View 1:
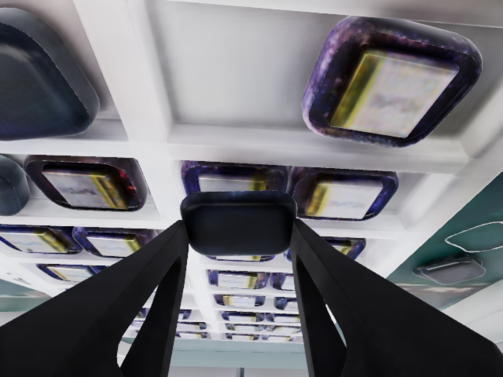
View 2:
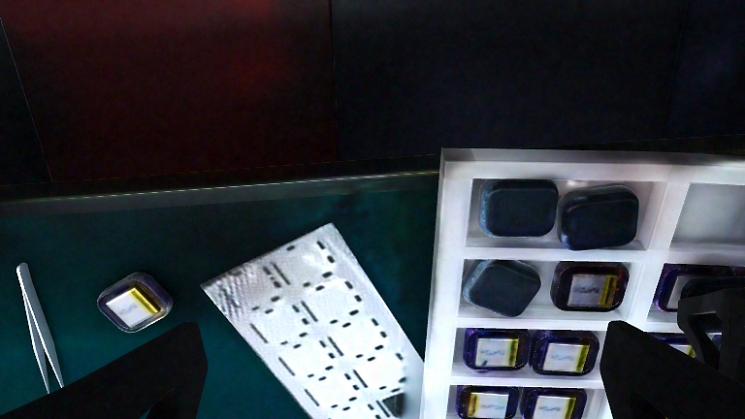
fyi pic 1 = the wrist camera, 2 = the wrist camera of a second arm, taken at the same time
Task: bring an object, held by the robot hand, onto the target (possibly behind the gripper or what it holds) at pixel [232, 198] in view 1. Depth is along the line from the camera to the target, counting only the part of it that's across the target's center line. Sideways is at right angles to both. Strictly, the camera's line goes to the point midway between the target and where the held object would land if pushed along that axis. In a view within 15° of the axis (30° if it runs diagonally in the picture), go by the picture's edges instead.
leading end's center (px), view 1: [239, 225]
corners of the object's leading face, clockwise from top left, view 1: [174, 191], [299, 189], [292, 251], [192, 253]
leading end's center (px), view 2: [715, 305]
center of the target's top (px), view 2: [694, 293]
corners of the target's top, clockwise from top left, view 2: [678, 276], [723, 277], [710, 310], [666, 309]
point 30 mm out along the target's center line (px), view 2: [720, 323]
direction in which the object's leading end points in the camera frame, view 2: [0.00, -0.28, 0.96]
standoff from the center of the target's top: 15.7 mm
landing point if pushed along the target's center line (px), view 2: [702, 290]
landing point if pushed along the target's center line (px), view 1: [241, 194]
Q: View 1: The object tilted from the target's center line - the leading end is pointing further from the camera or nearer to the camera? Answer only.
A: further
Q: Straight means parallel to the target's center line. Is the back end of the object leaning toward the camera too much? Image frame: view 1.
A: Yes
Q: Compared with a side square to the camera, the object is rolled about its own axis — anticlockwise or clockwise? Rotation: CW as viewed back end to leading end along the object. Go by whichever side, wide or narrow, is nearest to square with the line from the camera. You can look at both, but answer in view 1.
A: anticlockwise
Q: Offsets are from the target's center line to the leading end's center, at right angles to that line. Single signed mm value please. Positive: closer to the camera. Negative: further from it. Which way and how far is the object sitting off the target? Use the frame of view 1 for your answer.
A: 3.1
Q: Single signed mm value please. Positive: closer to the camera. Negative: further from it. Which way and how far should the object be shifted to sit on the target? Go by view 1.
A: -3.1
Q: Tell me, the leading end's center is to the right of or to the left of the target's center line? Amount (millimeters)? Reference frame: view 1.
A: 3.9 mm right
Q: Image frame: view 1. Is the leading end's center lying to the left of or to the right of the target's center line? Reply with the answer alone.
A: right
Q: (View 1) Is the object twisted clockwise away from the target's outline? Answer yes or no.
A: No
